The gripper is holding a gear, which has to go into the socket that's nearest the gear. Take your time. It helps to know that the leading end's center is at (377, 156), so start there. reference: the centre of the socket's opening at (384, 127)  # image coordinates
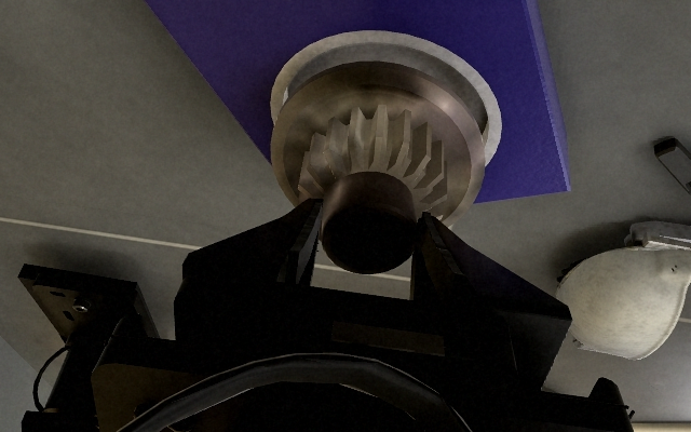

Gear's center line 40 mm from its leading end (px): (369, 229)
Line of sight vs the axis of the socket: 47°
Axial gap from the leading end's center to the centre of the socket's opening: 16 mm
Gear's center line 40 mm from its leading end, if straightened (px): (363, 246)
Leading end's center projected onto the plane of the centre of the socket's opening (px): (381, 125)
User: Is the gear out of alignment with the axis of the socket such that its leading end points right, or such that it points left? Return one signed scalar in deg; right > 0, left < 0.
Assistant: -1
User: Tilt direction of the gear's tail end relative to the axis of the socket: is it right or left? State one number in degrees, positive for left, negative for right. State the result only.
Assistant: -1
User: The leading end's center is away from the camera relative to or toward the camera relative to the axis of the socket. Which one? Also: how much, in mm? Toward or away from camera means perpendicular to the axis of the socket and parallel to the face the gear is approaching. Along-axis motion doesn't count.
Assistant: Toward, 1 mm
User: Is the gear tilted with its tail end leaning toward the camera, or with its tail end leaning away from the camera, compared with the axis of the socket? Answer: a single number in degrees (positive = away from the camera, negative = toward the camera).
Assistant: -13
